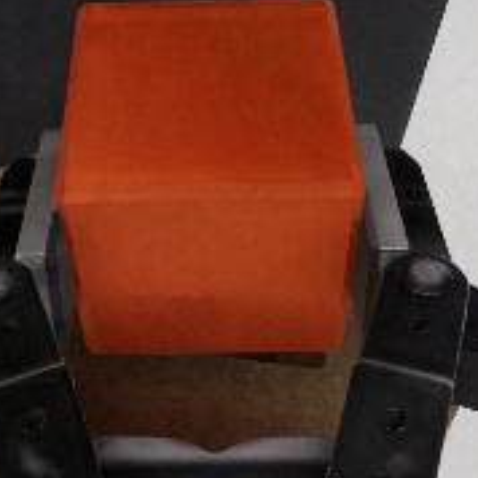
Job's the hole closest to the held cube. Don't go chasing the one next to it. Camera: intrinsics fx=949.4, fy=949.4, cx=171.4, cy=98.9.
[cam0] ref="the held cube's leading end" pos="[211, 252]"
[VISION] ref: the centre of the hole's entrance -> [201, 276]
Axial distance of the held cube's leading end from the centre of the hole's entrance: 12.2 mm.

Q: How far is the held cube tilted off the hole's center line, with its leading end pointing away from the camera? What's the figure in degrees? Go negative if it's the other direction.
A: 20
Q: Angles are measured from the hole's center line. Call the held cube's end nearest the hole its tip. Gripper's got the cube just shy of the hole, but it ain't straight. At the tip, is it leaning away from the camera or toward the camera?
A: Away
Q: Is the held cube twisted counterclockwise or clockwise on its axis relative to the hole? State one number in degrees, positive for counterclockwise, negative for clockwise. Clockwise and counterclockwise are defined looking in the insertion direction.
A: 0
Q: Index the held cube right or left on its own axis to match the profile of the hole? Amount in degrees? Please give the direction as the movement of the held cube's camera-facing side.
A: 0 degrees
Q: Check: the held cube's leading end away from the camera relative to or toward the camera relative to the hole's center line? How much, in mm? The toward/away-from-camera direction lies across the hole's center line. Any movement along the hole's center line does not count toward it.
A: 7.4 mm toward
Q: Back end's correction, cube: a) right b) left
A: a
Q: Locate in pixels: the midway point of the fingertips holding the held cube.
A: [208, 151]
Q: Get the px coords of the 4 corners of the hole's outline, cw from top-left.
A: [96, 198], [296, 226], [328, 370], [81, 338]
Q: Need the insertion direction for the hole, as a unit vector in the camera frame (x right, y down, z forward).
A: [-0.18, 0.88, 0.45]
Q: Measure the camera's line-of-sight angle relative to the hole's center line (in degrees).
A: 53
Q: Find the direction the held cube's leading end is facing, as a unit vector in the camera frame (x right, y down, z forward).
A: [0.05, 0.71, 0.70]
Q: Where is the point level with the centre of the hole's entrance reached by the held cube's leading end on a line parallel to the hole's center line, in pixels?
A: [201, 297]
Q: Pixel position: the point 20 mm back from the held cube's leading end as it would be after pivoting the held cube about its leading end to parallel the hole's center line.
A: [230, 173]
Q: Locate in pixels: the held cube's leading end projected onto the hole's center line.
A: [212, 232]
